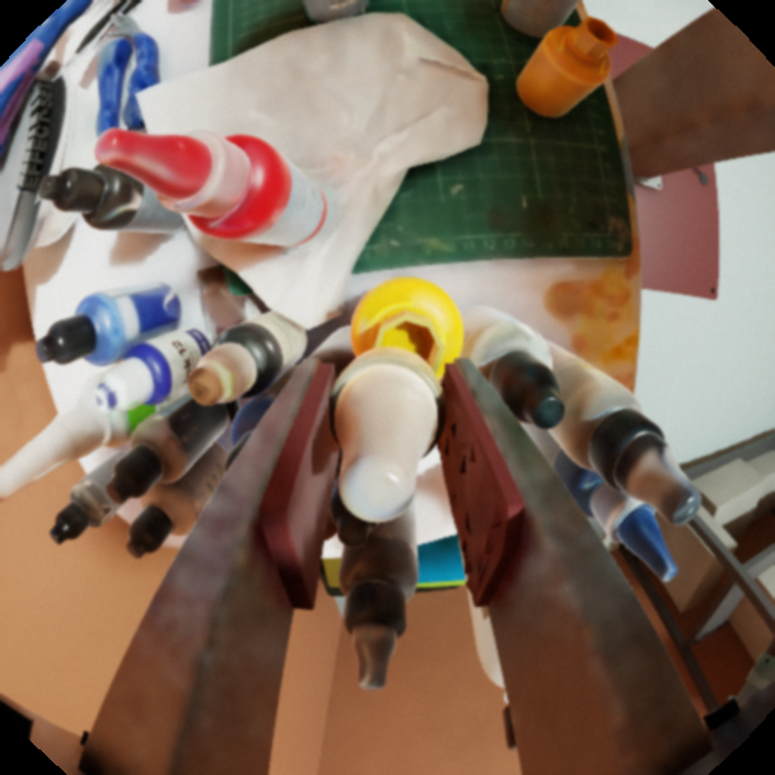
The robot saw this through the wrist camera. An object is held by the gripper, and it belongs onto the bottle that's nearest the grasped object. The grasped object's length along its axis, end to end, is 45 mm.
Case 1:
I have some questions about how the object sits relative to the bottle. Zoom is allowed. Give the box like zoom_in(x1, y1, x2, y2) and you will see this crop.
zoom_in(170, 300, 630, 760)
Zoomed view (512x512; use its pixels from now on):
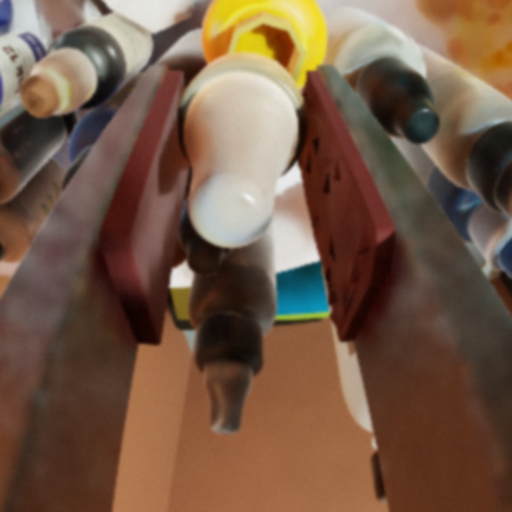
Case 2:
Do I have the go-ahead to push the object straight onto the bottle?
No. Tilt the object's back end 9 degrees further from the camera, pivoting on its leading end. Move the object 4 mm to the right and 8 mm nearer to the camera. Then push it straight on.
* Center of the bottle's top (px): [265, 56]
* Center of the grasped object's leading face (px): [244, 108]
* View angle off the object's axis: 12 degrees
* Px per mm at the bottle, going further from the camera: 4.4
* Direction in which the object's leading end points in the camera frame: [0.03, -0.18, 0.98]
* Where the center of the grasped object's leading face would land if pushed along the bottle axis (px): [245, 91]
